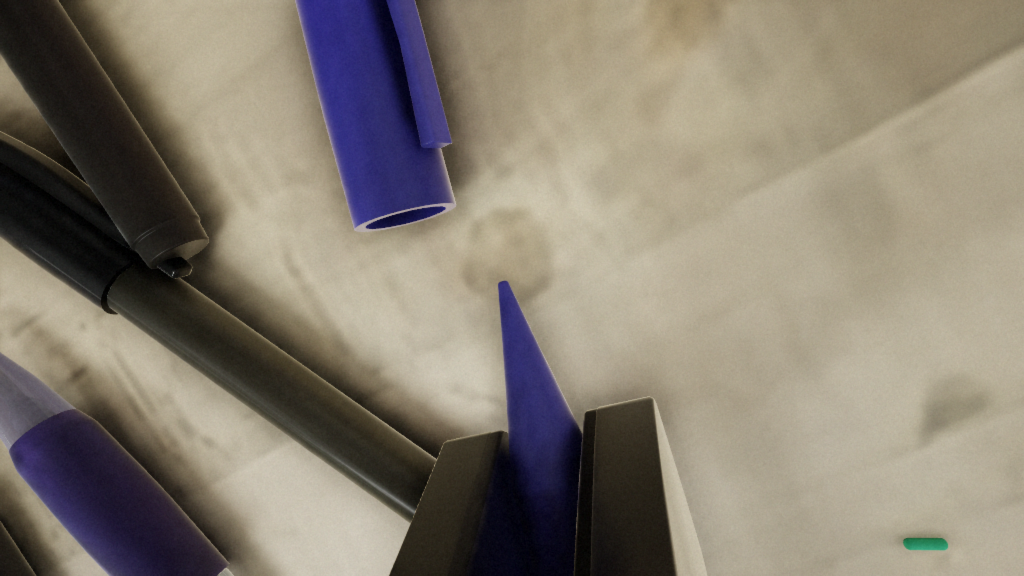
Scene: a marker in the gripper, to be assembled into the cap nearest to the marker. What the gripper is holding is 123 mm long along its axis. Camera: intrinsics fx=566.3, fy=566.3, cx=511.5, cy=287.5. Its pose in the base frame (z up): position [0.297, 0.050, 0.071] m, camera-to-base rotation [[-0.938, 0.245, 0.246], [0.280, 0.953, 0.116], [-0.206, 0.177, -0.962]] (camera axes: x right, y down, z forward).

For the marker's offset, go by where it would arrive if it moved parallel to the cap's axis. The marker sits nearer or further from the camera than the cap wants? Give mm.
Nearer, 8.1 mm.
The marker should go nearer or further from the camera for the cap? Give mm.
Further, 8.1 mm.
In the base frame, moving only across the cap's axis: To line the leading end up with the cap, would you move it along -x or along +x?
+x
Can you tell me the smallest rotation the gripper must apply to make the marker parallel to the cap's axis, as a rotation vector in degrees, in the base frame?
[-6, 0, -2]
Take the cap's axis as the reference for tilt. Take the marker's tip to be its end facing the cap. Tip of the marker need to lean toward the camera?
Yes
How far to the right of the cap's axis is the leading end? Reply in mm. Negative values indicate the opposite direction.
8.2
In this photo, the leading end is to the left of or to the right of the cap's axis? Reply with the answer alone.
Right
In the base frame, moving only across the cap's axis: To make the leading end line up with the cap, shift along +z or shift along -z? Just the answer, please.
-z
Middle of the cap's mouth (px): (406, 217)
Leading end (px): (502, 281)
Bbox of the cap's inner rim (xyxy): [365, 206, 445, 229]
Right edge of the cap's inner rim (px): (446, 207)
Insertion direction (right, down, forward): [-0.26, -0.97, -0.02]
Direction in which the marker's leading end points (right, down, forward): [-0.26, -0.96, 0.08]
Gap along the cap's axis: 9.8 mm
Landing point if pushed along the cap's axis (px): (477, 187)
